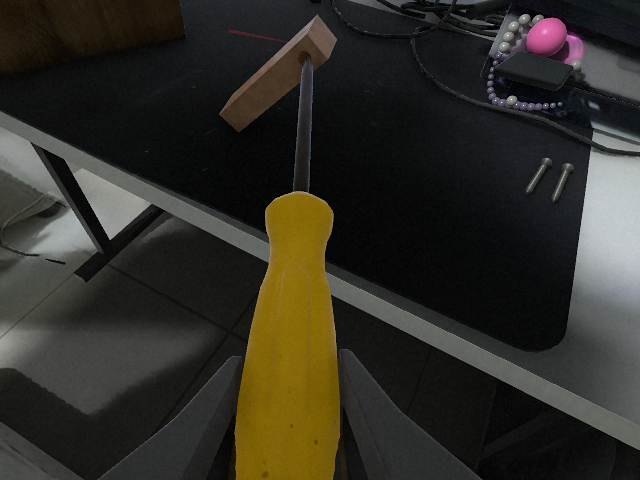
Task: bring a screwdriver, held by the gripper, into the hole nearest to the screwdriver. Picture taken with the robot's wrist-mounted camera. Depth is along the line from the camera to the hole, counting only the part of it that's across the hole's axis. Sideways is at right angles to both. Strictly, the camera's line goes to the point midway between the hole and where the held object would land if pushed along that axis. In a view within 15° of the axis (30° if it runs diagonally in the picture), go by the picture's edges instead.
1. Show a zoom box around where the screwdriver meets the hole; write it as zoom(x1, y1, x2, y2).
zoom(270, 20, 370, 120)
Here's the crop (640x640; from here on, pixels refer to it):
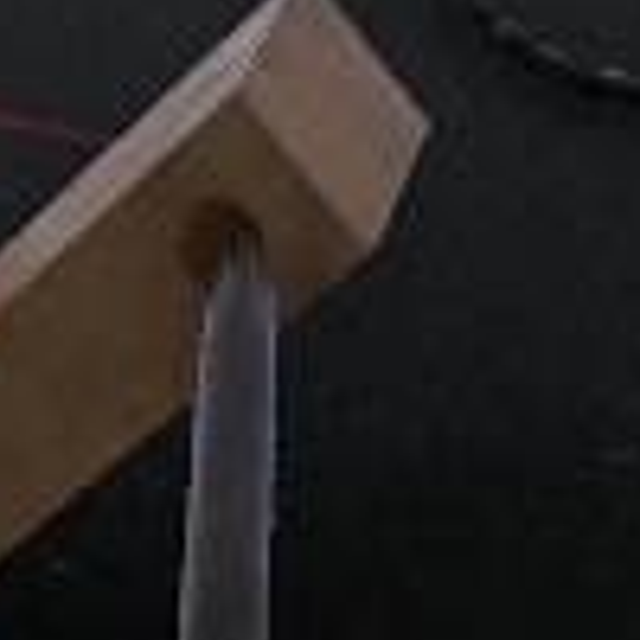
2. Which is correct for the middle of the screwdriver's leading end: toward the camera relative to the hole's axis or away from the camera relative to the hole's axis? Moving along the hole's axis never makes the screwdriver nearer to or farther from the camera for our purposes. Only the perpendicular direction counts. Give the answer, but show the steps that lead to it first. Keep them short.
Leading end at [244, 243], hole at [220, 246]
Gap along the axis ≈ 2.4 mm
Pushed straight in, it lands at [251, 230]
Its miss has a component of 30.2 px toward the camera
Scale that way ≈ 10.91 px/mm
Offset = 30.2 / 10.91 = 2.8 mm
Final answer: Toward
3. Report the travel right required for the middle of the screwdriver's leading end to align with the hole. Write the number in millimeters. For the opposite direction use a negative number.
-1.7
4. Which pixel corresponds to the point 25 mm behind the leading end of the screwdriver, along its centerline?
[234, 405]
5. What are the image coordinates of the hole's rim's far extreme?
[200, 286]
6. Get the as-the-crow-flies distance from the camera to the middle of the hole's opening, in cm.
24.0 cm
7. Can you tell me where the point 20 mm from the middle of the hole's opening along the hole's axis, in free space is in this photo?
[159, 363]
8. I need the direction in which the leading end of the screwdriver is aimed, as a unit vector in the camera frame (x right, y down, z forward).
[0.01, -0.79, 0.61]
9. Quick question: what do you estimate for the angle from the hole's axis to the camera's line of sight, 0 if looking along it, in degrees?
30 degrees
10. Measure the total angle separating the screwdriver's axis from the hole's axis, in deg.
12 degrees
